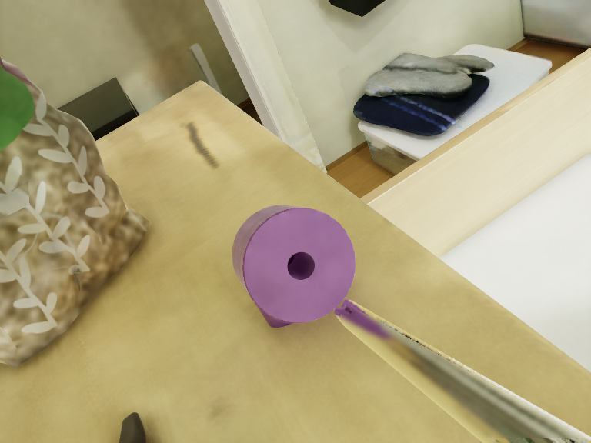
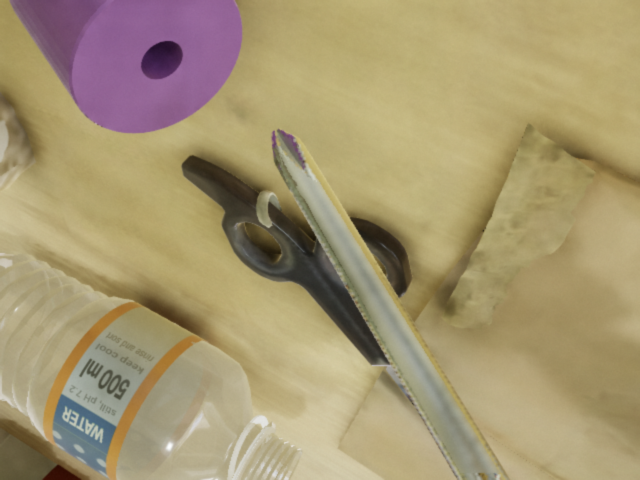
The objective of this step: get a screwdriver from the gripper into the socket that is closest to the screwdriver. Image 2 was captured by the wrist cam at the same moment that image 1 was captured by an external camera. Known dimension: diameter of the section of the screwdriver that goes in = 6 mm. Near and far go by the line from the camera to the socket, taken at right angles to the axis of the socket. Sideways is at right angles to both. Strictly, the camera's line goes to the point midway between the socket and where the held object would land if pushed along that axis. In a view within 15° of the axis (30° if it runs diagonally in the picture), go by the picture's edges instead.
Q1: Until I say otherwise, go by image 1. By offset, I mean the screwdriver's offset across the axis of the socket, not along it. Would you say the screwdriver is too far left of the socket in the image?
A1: No

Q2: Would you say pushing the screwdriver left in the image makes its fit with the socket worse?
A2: No

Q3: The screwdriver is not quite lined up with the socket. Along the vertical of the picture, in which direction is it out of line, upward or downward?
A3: Downward

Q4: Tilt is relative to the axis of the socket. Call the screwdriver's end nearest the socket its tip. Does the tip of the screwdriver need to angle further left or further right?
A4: Further left

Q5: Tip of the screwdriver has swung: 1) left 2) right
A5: 2

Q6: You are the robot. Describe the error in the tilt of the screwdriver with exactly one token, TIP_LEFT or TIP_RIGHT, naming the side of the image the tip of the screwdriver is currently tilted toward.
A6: TIP_RIGHT

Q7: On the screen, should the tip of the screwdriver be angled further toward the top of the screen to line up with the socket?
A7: Yes

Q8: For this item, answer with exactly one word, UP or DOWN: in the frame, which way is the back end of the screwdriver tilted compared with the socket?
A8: UP
